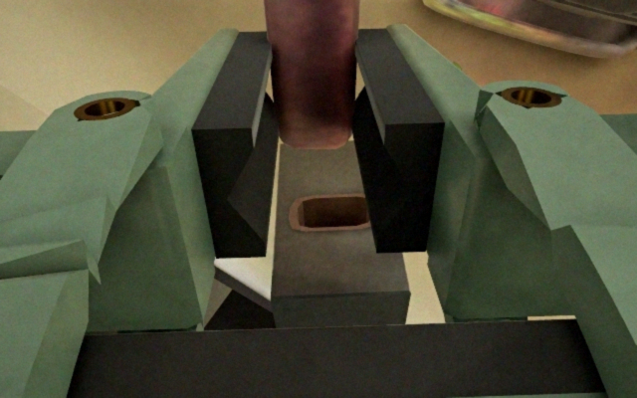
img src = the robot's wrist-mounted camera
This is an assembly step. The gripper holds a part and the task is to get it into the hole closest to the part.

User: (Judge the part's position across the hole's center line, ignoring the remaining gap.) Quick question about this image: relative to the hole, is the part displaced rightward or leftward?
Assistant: It's displaced leftward.
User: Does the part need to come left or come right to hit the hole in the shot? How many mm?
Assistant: Right, 3.8 mm
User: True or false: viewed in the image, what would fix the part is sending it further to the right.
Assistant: True
